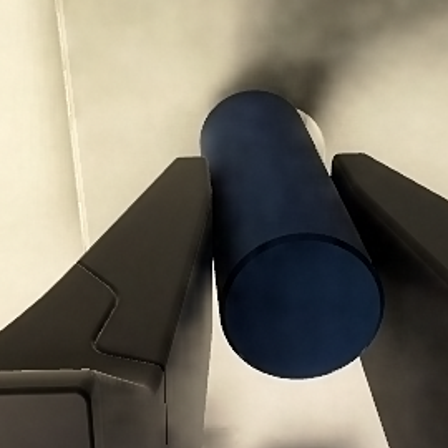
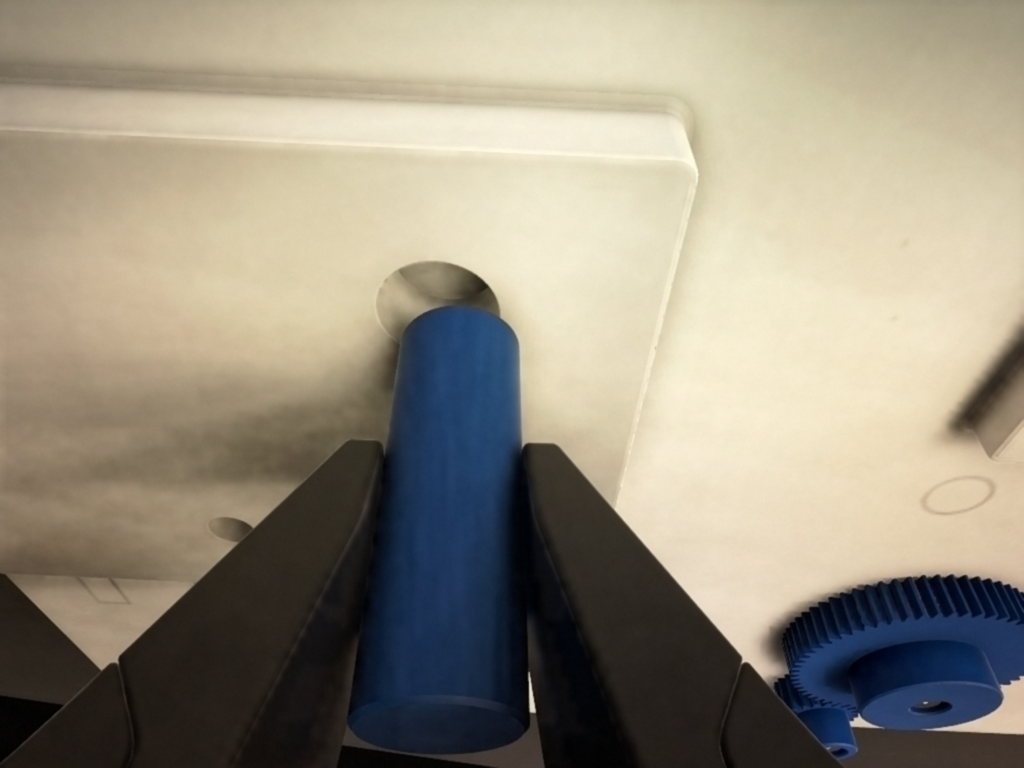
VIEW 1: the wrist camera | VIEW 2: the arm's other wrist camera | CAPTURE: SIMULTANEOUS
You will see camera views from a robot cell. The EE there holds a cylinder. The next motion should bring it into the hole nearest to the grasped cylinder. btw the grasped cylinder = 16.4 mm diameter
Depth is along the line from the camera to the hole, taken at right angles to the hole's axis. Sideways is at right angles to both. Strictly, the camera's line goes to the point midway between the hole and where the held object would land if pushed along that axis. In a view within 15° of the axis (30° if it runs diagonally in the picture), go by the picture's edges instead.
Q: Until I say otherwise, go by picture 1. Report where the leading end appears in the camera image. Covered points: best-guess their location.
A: (252, 140)

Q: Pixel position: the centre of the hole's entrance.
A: (271, 154)

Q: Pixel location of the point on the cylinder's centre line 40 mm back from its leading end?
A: (289, 266)

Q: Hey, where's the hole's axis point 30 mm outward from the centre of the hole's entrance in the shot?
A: (311, 247)

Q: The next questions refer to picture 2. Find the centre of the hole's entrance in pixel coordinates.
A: (437, 312)

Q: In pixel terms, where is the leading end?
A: (460, 347)

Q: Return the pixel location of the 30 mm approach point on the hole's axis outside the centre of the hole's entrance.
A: (407, 493)

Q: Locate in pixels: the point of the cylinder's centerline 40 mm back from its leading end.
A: (444, 632)

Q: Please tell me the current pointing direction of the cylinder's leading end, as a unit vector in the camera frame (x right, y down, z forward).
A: [-0.01, -0.74, 0.67]

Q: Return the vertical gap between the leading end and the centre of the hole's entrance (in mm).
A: 2.7 mm

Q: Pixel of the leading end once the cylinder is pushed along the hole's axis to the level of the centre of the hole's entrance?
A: (461, 334)

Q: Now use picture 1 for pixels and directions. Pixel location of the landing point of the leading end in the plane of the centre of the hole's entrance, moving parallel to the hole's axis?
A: (250, 133)

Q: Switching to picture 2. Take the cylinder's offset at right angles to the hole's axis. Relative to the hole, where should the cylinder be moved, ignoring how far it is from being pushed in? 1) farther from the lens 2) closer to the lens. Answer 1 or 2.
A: 2

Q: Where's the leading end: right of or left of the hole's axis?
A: right

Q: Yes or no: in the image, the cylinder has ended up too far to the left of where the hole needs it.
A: No

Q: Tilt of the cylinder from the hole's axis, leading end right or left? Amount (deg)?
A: left, 3 degrees

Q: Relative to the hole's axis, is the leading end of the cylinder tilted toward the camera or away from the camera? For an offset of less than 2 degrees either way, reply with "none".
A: none

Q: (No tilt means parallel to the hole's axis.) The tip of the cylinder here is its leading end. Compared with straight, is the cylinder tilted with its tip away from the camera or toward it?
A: It's tilted with its tip toward the camera.

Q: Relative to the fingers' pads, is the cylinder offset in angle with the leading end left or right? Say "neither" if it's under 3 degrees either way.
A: neither

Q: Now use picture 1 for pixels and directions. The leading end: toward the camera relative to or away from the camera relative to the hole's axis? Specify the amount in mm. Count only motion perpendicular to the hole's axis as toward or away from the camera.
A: toward, 4.7 mm

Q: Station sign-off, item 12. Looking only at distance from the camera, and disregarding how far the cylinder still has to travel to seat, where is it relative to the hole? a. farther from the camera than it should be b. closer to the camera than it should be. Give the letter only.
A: b
